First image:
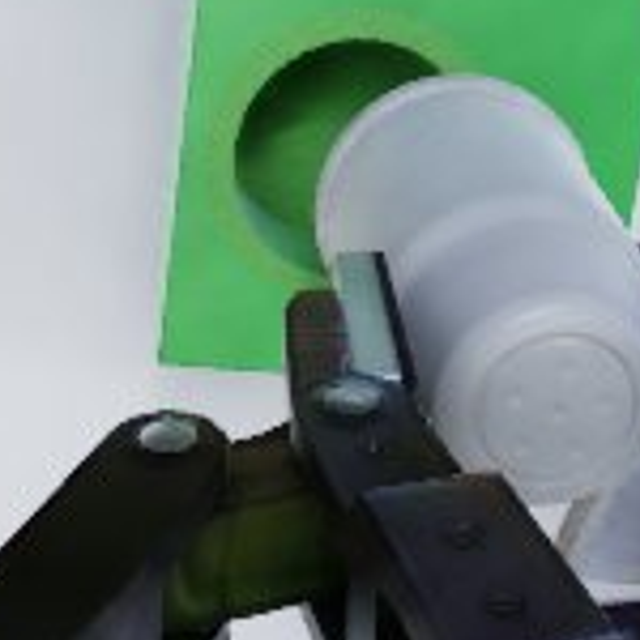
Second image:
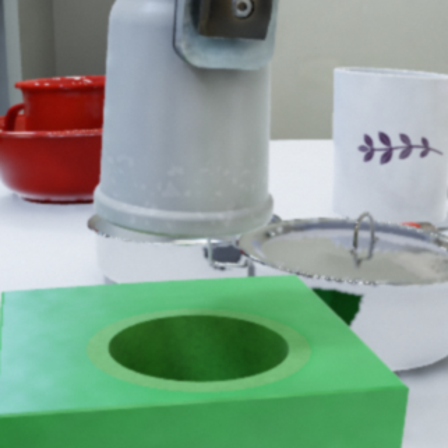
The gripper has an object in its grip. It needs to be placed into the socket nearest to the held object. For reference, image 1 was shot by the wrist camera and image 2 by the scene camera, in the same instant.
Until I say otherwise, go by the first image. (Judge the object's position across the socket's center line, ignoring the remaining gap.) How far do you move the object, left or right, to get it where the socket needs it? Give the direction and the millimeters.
9.9 mm left
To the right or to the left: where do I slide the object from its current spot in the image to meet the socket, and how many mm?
To the left, 9.9 mm
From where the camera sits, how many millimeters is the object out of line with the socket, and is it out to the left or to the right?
9.9 mm, to the right
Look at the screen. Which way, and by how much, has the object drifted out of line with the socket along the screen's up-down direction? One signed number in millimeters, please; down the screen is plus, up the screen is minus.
-1.0 mm
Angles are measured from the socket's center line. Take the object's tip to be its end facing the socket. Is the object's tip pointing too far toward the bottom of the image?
No
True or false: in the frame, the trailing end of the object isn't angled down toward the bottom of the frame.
False
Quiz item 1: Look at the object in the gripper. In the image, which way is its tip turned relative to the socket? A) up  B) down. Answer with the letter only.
A
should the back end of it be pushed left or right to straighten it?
right
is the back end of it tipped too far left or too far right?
left
